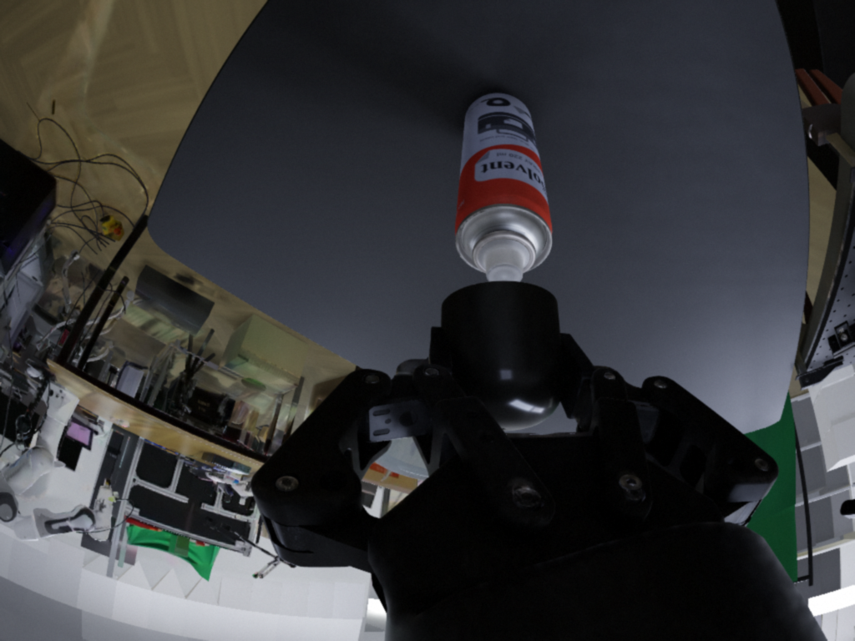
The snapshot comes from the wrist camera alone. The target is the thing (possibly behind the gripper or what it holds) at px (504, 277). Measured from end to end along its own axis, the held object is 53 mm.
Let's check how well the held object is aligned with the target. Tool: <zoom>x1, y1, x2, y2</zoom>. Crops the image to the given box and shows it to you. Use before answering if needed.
<zoom>370, 210, 630, 470</zoom>
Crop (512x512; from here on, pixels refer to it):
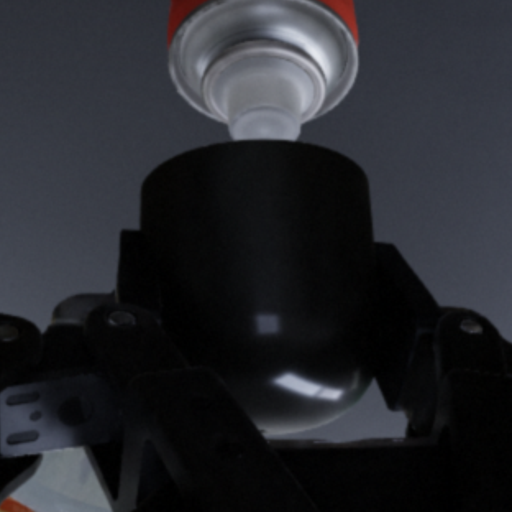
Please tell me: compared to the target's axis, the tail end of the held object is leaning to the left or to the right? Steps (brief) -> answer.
Leading end at [254, 194]
50 mm back along its center line: [259, 416]
If it were straight, that would be at [250, 404]
The difference has a component of 10.0 px to the right
At about 4.98 px/mm, that's 10.0 / 4.98 = 2.0 mm
Its tail end leans asin(2.0 / 50) = 2° that way, so its leading end points to the left
Answer: right
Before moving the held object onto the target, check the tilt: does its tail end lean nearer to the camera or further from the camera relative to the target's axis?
further
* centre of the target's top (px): [264, 132]
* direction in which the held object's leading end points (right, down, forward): [0.04, -0.92, 0.40]
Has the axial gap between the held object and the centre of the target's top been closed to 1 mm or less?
no
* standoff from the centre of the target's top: 20.0 mm
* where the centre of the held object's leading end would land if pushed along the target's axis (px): [254, 128]
